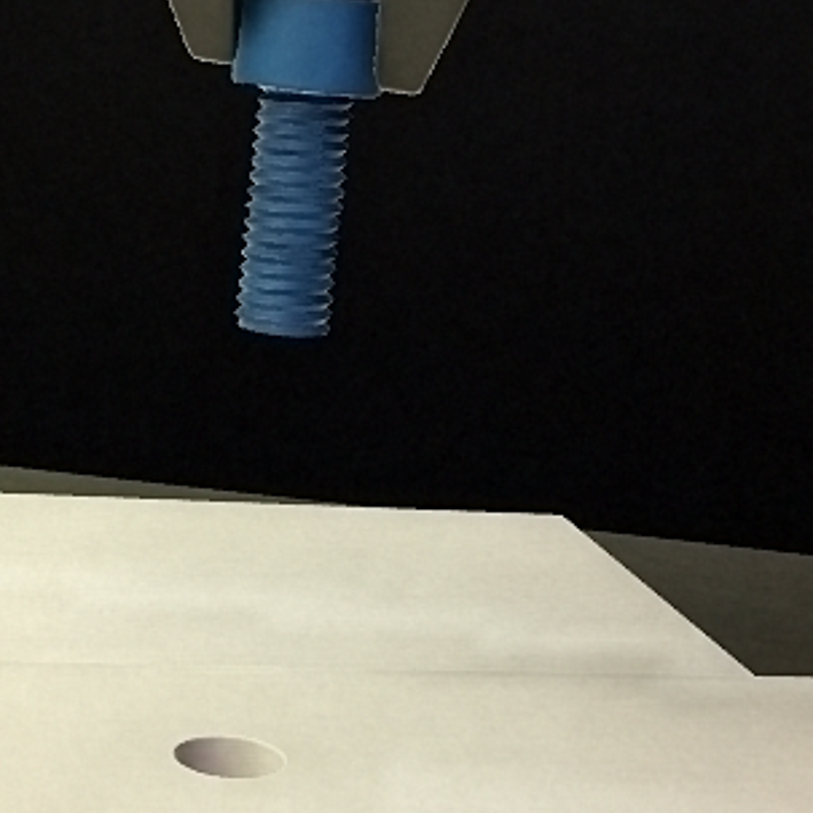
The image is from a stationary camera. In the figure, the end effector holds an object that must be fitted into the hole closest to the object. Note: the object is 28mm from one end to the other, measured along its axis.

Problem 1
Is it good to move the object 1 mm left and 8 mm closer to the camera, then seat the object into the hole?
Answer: Yes. It's already straight, so go ahead.

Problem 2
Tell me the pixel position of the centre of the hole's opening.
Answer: (229, 755)

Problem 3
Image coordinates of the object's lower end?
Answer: (281, 327)

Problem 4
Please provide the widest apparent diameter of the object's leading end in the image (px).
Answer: 96 px

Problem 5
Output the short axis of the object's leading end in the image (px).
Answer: 15 px

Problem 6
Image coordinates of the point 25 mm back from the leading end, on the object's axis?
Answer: (313, 33)

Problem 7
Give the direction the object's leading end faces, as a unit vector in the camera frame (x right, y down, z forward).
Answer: [-0.11, 0.99, 0.10]

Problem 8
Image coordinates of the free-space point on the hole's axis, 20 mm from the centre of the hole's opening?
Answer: (252, 519)

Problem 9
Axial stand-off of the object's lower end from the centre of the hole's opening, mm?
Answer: 35 mm

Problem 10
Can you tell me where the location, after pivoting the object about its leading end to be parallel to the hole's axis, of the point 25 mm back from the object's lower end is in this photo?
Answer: (310, 33)

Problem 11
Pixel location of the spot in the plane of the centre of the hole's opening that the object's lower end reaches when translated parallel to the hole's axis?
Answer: (242, 722)
